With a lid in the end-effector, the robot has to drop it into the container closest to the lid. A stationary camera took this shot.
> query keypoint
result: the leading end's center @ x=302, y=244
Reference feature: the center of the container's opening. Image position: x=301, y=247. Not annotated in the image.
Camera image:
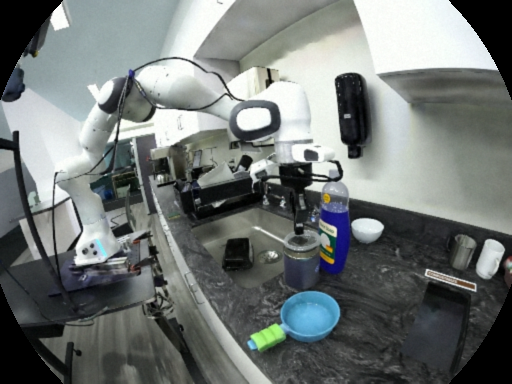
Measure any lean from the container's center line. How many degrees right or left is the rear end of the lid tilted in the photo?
3.4° left.
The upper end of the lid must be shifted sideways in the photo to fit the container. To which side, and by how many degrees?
Right, 3.4°
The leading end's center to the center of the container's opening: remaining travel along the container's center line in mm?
Unclear from this far: about 0 to 43 mm. A closer look would settle it.
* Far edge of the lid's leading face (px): x=302, y=237
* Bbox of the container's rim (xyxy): [284, 238, 319, 257]
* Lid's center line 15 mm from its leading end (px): x=302, y=239
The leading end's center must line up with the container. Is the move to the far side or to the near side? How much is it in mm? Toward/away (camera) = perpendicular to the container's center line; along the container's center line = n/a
Unclear from this view: somewhere between 19.0 mm to the near side and 1.0 mm to the near side. A closer look or another angle would help.
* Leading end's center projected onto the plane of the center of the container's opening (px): x=302, y=246
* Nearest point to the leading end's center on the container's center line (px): x=301, y=246
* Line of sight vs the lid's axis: 58.8°
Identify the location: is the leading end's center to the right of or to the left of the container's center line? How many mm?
Can't tell exactly from this view: somewhere between 2.0 mm left and 9.0 mm right. I'd look again from closer, or from another side.
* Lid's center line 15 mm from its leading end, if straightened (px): x=302, y=239
